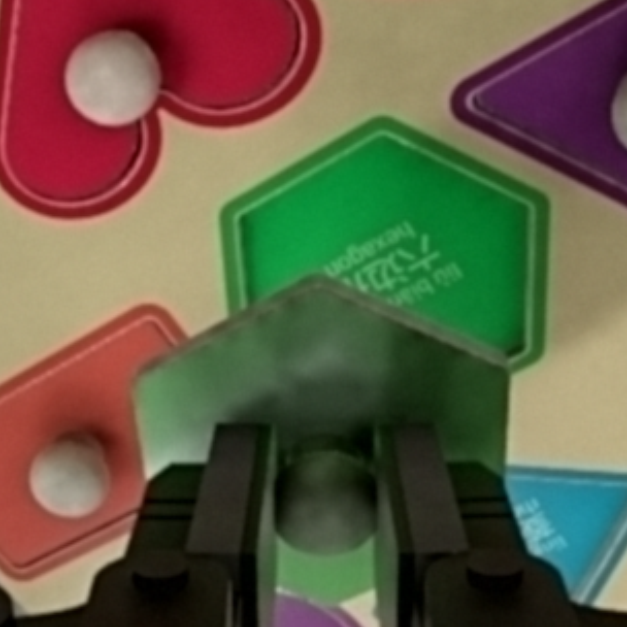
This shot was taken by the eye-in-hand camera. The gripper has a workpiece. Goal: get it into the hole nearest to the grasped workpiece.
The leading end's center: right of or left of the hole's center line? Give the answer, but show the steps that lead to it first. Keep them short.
Leading end at (324, 445), hole at (387, 285)
Gap along the axis ≈ 50.3 mm
Pushed straight in, it lands at (328, 251)
Its miss has a component of 57.5 px left
Scale that way ≈ 6.46 px/mm
Offset = 57.5 / 6.46 = 8.9 mm
Answer: Left
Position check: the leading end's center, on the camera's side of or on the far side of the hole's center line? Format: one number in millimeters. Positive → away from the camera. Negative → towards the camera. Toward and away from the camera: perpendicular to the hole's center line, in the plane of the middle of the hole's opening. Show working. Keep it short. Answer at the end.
Leading end at (324, 445), hole at (387, 285)
Gap along the axis ≈ 50.3 mm
Pushed straight in, it lands at (328, 251)
Its miss has a component of 34.6 px towards the camera
Scale that way ≈ 5.67 px/mm
Offset = 34.6 / 5.67 = 6.1 mm
Answer: -6.1
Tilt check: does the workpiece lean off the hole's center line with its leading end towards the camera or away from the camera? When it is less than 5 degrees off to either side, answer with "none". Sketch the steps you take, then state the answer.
Leading end at (324, 445)
10 mm back along its center line: (325, 500)
If it were straight, that would be at (323, 496)
The difference has a component of 3.9 px away from the camera
At about 6.74 px/mm, that's 3.9 / 6.74 = 0.6 mm
Its back end leans asin(0.6 / 10) = 3° that way, so its leading end points towards the camera
Answer: none
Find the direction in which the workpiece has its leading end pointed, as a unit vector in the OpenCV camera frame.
[-0.02, -0.51, 0.86]
